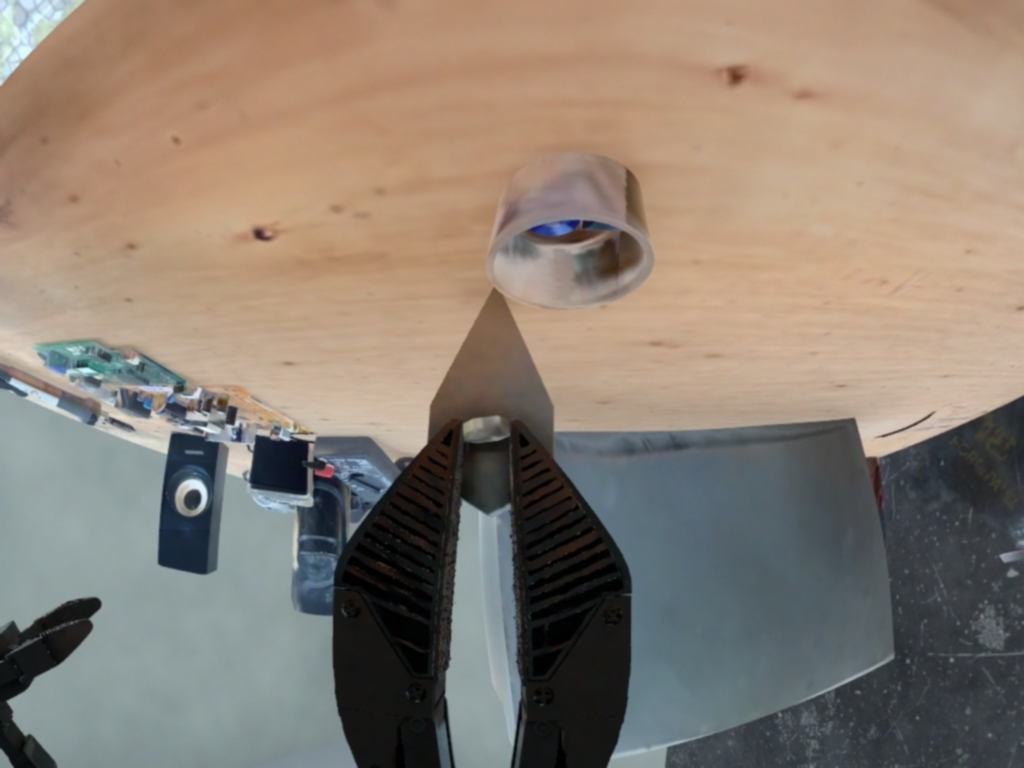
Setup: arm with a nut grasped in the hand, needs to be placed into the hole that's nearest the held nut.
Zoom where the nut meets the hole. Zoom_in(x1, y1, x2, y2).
zoom_in(450, 390, 550, 490)
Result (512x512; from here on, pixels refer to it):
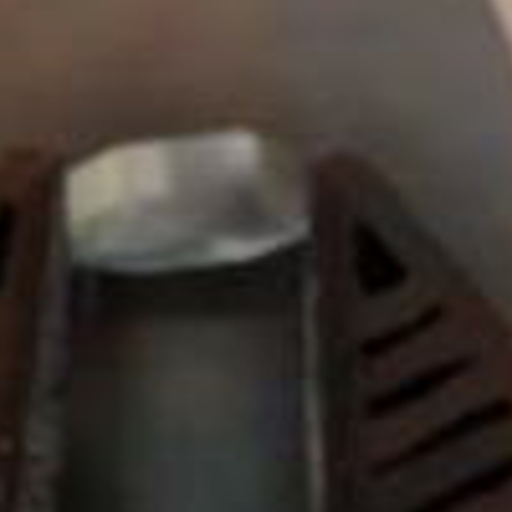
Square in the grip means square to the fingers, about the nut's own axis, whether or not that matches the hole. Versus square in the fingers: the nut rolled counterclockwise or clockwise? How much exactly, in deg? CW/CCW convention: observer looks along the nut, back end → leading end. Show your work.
Across its leading end, its midline runs from [117, 232] to [259, 213]
Square in the fingers, that would run from [116, 221] to [259, 224]
So it's rolled about 9° counterclockwise
Answer: counterclockwise, 9°
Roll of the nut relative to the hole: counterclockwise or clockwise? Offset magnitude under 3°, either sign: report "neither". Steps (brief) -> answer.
Across its leading end, its midline runs from [117, 232] to [259, 213]
Matched to the hole, that would run from [116, 220] to [259, 225]
So it's rolled about 9° counterclockwise
Answer: counterclockwise
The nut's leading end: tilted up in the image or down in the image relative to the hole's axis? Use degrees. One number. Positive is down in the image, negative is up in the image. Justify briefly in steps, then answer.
Leading end at [188, 223]
10 mm back along its center line: [184, 189]
If it were straight, that would be at [172, 179]
The difference has a component of 10.2 px down in the image
At about 18.12 px/mm, that's 10.2 / 18.12 = 0.6 mm
Its back end leans asin(0.6 / 10) = 3° that way, so its leading end points up in the image
Answer: -3
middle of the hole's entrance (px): [204, 262]
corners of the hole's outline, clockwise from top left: [86, 205], [327, 209], [324, 319], [81, 314]
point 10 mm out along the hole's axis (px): [190, 223]
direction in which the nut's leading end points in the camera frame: [-0.03, 0.29, 0.96]
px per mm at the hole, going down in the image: 15.9
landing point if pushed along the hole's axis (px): [200, 256]
